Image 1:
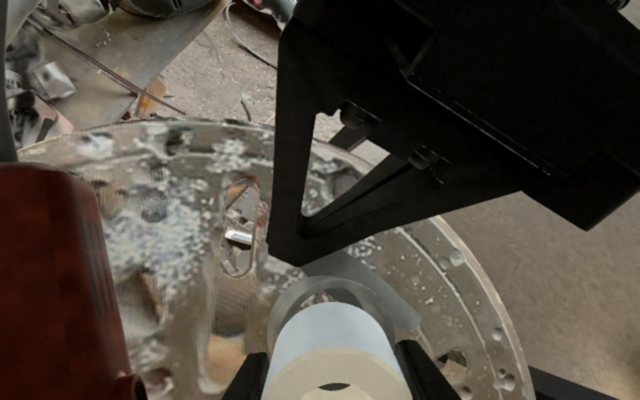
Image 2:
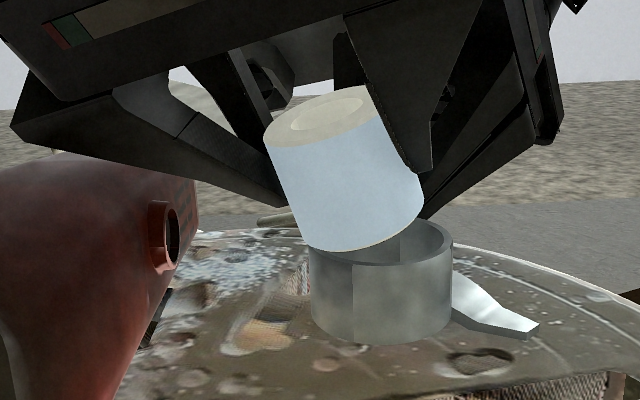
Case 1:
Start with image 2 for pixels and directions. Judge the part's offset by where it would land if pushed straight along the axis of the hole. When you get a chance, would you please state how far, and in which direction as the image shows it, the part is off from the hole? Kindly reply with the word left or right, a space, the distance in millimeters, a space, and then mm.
left 4 mm
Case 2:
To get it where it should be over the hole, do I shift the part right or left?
right
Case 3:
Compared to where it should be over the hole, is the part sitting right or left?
left
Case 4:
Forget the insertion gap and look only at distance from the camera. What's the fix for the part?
Move it away from the camera.
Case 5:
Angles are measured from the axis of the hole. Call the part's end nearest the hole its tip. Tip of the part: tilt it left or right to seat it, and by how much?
Left by 16.4°
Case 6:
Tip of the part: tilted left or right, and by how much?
Right by 16.4°
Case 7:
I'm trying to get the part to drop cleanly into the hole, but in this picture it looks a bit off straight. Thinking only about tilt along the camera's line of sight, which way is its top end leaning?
Toward the camera
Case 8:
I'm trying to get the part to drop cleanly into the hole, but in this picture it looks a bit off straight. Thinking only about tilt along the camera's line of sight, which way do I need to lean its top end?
Away from the camera
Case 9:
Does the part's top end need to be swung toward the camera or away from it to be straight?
The top end needs to be swung away from the camera.
